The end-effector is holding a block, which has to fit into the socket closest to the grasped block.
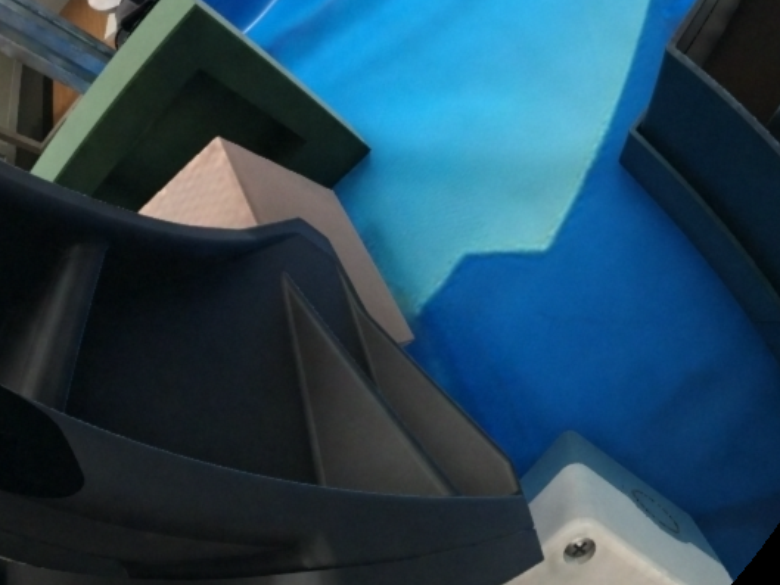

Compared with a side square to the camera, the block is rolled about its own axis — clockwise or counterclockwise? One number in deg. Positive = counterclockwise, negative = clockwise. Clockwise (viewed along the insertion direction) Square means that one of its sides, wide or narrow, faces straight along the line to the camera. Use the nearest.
34
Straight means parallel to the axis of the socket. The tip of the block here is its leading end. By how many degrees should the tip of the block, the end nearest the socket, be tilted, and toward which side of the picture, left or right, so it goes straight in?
4° to the left
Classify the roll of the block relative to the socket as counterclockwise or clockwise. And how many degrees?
counterclockwise, 2°
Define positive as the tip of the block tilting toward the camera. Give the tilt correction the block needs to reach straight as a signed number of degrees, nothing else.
-5
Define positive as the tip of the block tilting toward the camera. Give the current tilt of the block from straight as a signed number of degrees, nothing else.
5
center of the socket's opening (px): (204, 168)
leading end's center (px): (219, 222)
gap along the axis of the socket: 23 mm
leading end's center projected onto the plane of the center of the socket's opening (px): (196, 173)
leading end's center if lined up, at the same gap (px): (228, 217)
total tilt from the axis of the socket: 7°
